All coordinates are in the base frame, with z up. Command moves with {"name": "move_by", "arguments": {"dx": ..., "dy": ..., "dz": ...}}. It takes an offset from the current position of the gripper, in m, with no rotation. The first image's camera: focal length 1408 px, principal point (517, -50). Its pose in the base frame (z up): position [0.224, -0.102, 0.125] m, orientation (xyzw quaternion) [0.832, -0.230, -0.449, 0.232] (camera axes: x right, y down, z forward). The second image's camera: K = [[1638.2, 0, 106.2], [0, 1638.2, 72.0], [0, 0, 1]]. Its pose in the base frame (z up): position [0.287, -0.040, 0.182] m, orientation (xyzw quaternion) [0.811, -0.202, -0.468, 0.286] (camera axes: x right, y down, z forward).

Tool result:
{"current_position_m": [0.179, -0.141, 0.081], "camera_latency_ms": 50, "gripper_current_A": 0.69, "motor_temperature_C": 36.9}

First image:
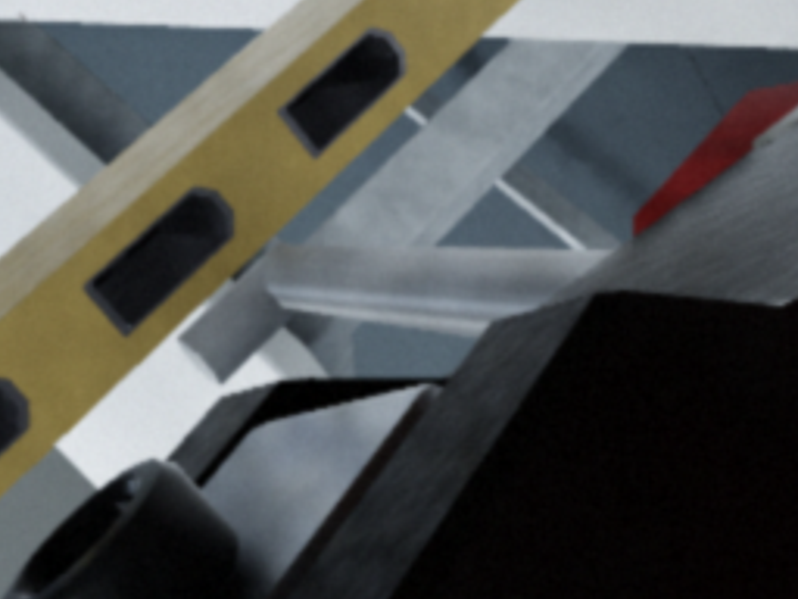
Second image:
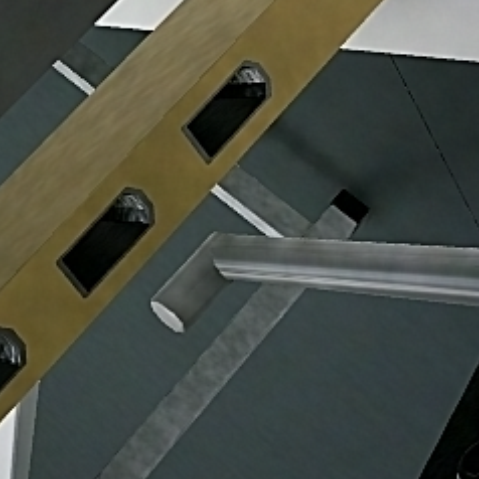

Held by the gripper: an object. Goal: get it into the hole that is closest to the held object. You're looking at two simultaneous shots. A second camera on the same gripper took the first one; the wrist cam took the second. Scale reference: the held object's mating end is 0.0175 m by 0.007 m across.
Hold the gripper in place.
{"name": "move_by", "arguments": {"dx": 0.000, "dy": 0.000, "dz": 0.000}}
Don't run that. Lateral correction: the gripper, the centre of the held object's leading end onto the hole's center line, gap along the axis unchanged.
{"name": "move_by", "arguments": {"dx": 0.000, "dy": 0.006, "dz": -0.001}}
